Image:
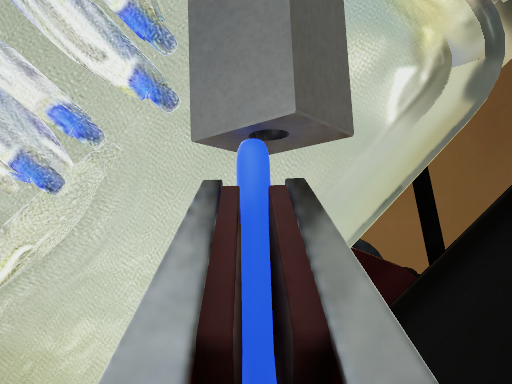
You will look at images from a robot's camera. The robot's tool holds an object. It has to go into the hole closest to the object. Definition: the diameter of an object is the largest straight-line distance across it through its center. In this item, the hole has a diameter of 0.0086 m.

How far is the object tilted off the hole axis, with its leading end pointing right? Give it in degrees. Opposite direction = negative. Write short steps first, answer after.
Leading end at (252, 142)
30 mm back along its center line: (256, 296)
If it were straight, that would be at (259, 297)
The difference has a component of 1.6 px left
At about 5.58 px/mm, that's 1.6 / 5.58 = 0.3 mm
Its rear end leans asin(0.3 / 30) = 1° that way, so its leading end points right
Final answer: 1
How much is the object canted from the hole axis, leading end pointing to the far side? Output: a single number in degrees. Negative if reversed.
15
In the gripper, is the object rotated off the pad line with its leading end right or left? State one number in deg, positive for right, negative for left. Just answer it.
0
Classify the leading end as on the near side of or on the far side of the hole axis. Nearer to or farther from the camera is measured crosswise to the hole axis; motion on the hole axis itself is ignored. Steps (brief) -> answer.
Leading end at (252, 142), hole at (268, 135)
Gap along the axis ≈ 2.3 mm
Pushed straight in, it lands at (251, 131)
Its miss has a component of 4.9 px to the near side
Scale that way ≈ 1.37 px/mm
Offset = 4.9 / 1.37 = 3.6 mm
Final answer: near side
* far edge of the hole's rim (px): (268, 140)
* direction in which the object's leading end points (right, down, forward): [-0.03, -0.92, 0.40]
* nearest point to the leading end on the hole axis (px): (269, 146)
